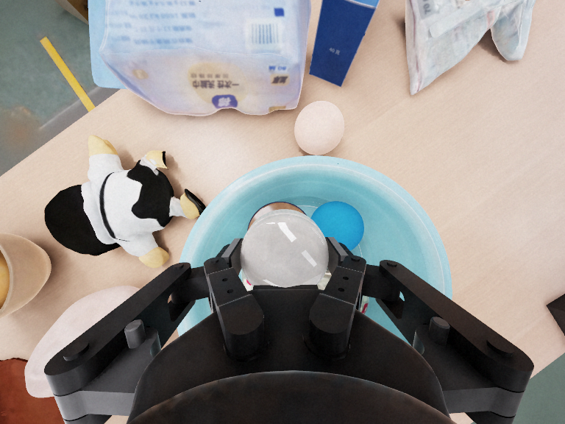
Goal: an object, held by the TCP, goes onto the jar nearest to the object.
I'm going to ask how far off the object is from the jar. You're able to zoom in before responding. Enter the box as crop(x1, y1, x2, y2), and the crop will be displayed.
crop(210, 180, 340, 310)
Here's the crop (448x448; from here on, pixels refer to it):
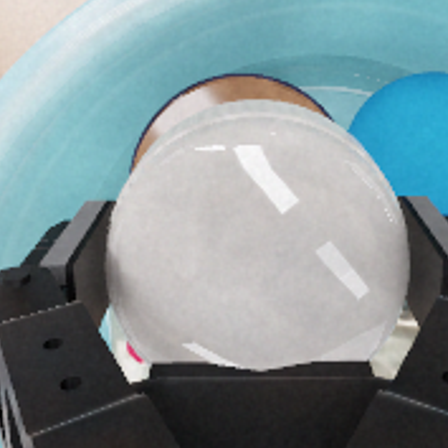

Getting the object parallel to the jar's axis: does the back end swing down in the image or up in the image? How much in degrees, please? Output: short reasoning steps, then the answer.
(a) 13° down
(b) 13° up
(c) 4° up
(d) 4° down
Leading end at (256, 233)
20 mm back along its center line: (257, 270)
If it were straight, that would be at (257, 250)
The difference has a component of 20.8 px down in the image
At about 4.54 px/mm, that's 20.8 / 4.54 = 4.6 mm
Its back end leans asin(4.6 / 20) = 13° that way, so its leading end points up in the image
So: b

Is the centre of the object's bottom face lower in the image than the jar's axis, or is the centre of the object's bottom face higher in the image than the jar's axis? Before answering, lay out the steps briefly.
Leading end at (256, 233), jar at (241, 192)
Gap along the axis ≈ 12.7 mm
Pushed straight on, it lands at (256, 225)
Its miss has a component of 33.0 px down in the image
Scale that way ≈ 3.63 px/mm
Offset = 33.0 / 3.63 = 9.1 mm
So: lower
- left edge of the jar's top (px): (128, 192)
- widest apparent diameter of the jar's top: 226 px
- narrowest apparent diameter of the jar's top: 221 px
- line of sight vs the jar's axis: 7°
